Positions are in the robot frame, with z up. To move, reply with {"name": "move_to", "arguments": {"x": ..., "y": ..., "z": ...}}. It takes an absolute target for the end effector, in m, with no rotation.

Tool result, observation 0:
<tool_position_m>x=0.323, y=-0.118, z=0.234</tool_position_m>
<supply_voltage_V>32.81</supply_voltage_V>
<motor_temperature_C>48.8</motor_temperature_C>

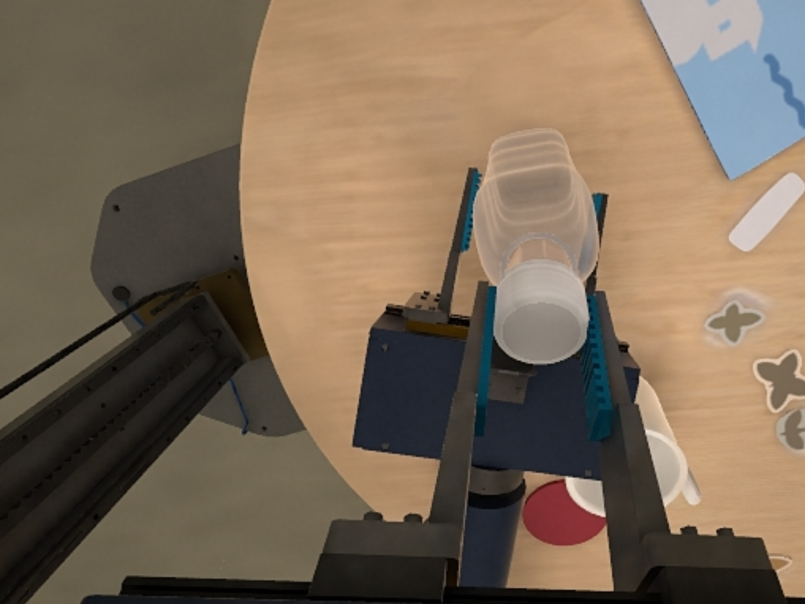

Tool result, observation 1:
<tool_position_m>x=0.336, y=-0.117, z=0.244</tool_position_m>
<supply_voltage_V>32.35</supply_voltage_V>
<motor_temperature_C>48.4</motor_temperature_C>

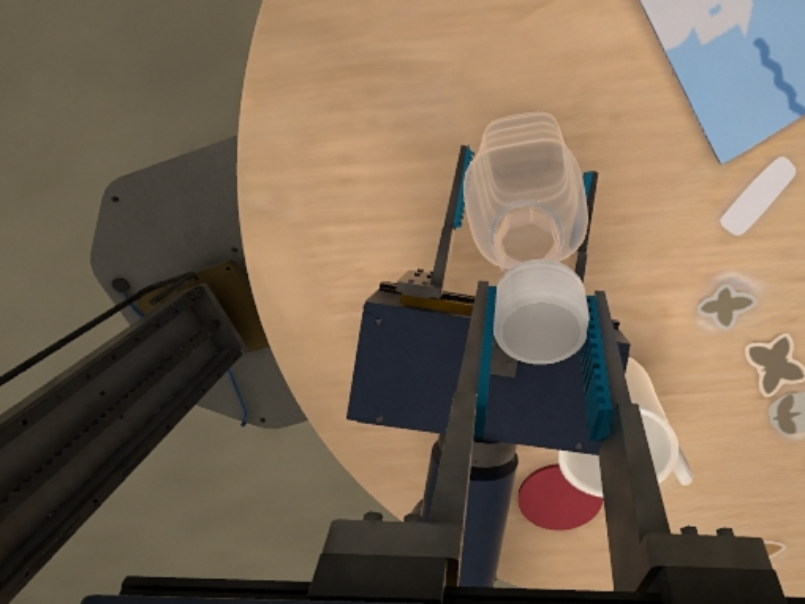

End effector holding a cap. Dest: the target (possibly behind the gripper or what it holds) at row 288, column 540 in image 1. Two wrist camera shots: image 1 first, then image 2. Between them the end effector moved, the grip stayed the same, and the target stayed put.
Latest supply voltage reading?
32.35 V

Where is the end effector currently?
x=0.336, y=-0.117, z=0.244

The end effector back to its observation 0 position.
{"name": "move_to", "arguments": {"x": 0.323, "y": -0.118, "z": 0.234}}
